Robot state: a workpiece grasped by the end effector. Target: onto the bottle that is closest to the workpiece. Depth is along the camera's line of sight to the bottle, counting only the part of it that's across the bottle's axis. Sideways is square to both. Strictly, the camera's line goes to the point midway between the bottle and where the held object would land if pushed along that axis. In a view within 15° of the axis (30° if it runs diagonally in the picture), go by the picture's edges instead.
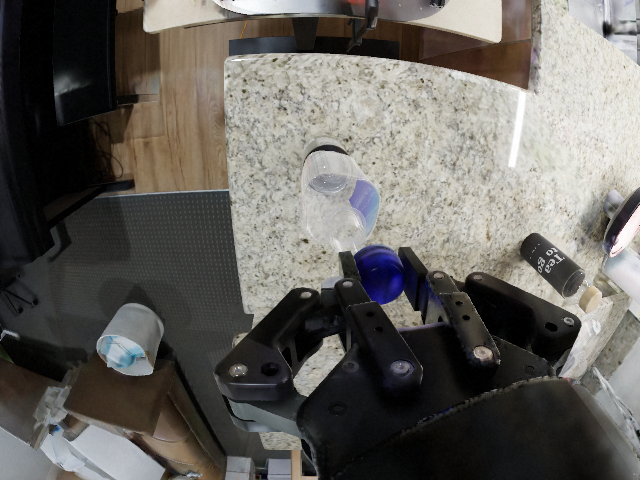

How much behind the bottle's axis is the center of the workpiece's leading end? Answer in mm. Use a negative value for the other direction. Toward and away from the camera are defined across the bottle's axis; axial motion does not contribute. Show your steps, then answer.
Leading end at [374, 266], bottle at [348, 239]
Gap along the axis ≈ 34.3 mm
Pushed straight on, it lands at [364, 239]
Its miss has a component of 5.5 px away from the viewer
Scale that way ≈ 1.28 px/mm
Offset = 5.5 / 1.28 = 4.3 mm
So: 4.3
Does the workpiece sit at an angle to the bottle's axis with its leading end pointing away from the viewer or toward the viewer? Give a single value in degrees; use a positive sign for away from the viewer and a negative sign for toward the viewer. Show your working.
Leading end at [374, 266]
20 mm back along its center line: [382, 286]
If it were straight, that would be at [382, 287]
The difference has a component of 0.2 px toward the viewer
At about 1.45 px/mm, that's 0.2 / 1.45 = 0.1 mm
Its tail end leans asin(0.1 / 20) = 0° that way
So: 0
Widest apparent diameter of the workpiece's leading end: 52 px
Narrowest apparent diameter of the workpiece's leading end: 43 px
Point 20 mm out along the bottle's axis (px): [353, 254]
